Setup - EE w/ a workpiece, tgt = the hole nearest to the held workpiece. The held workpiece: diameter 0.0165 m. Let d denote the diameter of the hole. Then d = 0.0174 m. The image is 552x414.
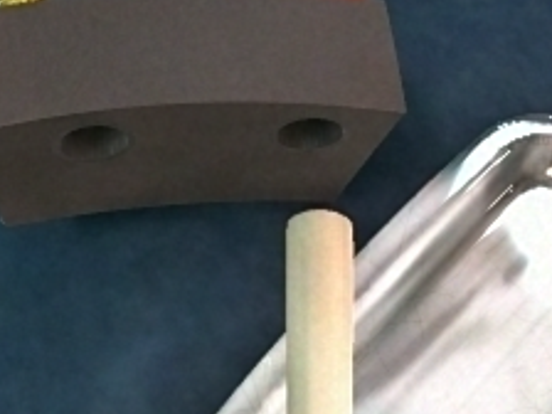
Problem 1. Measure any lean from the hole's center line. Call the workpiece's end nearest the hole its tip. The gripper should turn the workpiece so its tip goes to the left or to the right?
So the tip goes to the left.

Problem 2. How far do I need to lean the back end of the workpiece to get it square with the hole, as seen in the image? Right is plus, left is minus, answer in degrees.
5°

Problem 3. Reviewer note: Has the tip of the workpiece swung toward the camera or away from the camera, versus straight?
The tip has swung 4° toward the camera.

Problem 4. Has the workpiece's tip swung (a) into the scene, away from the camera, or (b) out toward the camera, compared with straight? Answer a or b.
b

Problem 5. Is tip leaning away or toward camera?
toward
